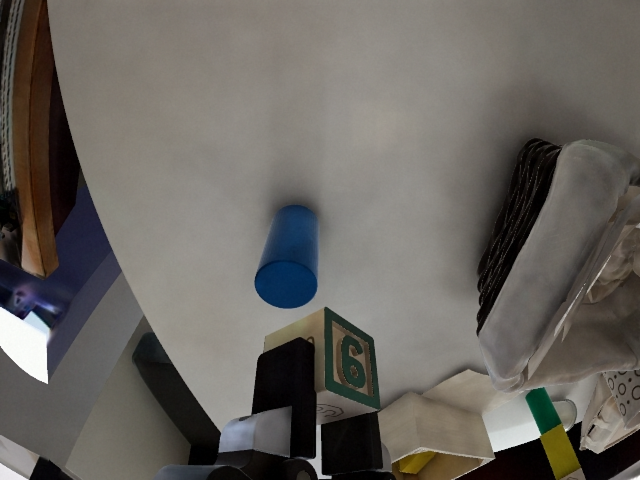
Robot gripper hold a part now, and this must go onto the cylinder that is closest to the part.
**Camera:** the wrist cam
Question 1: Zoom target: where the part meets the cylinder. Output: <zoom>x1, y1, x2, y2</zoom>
<zoom>180, 210, 440, 470</zoom>
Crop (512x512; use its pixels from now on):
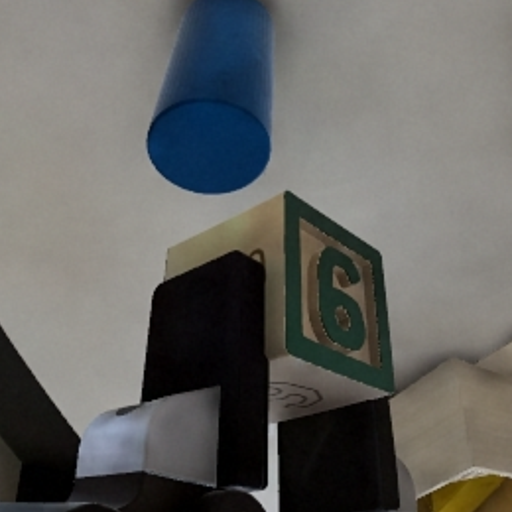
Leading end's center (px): (275,250)
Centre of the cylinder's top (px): (207,151)
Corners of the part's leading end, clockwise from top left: (167,245), (285,187), (381,252), (268,298)
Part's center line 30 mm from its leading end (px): (275,395)
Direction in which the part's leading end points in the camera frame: [0.00, -0.67, 0.74]
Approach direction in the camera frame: [0.00, -0.49, 0.87]
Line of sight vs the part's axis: 59 degrees
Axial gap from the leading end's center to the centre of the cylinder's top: 30 mm
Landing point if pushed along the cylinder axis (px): (276,157)
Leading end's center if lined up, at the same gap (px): (194,243)
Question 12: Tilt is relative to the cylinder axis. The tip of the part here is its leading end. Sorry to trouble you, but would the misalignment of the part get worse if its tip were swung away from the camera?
No
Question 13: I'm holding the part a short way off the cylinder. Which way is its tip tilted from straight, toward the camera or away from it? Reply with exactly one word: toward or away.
toward
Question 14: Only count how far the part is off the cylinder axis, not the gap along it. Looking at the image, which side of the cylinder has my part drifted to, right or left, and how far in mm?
Right, 16 mm
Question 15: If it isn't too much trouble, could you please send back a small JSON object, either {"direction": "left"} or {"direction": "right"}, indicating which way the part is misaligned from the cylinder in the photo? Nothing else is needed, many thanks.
{"direction": "right"}
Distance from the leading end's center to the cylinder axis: 16 mm
